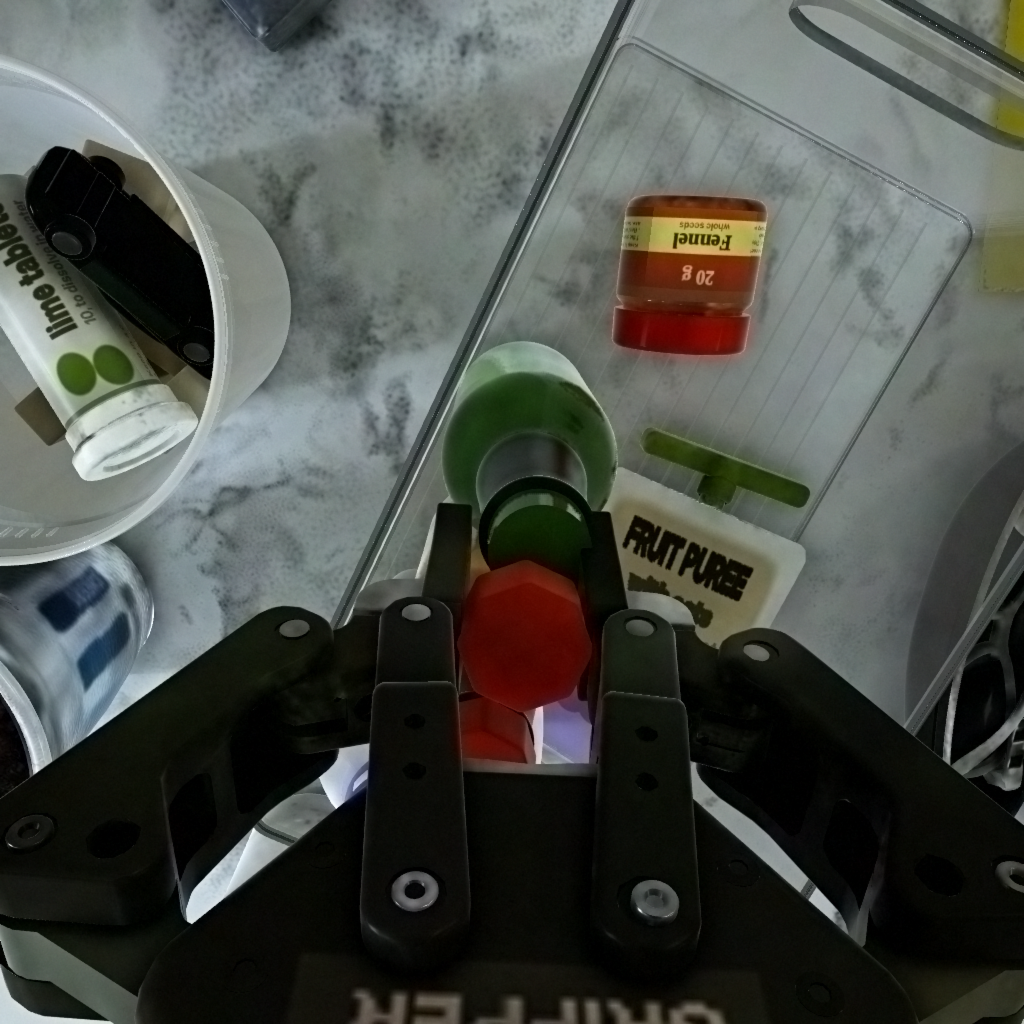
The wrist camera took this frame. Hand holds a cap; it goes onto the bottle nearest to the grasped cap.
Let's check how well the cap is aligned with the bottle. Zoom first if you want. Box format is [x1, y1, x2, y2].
[330, 400, 700, 770]
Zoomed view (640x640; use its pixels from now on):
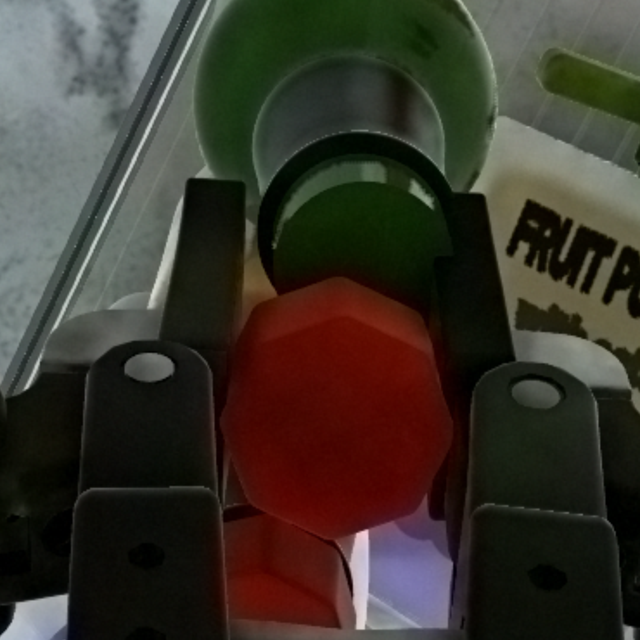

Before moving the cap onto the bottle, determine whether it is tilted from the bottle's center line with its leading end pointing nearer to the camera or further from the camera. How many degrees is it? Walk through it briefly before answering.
Leading end at (332, 387)
10 mm back along its center line: (335, 416)
If it were straight, that would be at (334, 423)
The difference has a component of 7.0 px nearer to the camera
At about 9.08 px/mm, that's 7.0 / 9.08 = 0.8 mm
Its tail end leans asin(0.8 / 10) = 5° that way, so its leading end points further from the camera
Answer: Further, 5°

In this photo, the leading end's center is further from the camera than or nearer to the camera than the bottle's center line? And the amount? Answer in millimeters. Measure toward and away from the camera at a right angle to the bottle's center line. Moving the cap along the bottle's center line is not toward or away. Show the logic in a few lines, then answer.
Leading end at (332, 387), bottle at (364, 269)
Gap along the axis ≈ 5.3 mm
Pushed straight on, it lands at (332, 369)
Its miss has a component of 97.7 px further from the camera
Scale that way ≈ 8.56 px/mm
Offset = 97.7 / 8.56 = 11.4 mm
Answer: Further, 11.4 mm

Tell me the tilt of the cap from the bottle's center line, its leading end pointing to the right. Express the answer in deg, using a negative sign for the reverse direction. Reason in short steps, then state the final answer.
Leading end at (332, 387)
10 mm back along its center line: (335, 416)
If it were straight, that would be at (334, 423)
The difference has a component of 1.7 px to the right
At about 9.76 px/mm, that's 1.7 / 9.76 = 0.2 mm
Its tail end leans asin(0.2 / 10) = 1° that way, so its leading end points to the left
Answer: -1
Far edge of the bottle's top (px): (370, 355)
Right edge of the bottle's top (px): (455, 262)
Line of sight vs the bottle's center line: 18°
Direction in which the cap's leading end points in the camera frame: [-0.02, -0.18, 0.98]
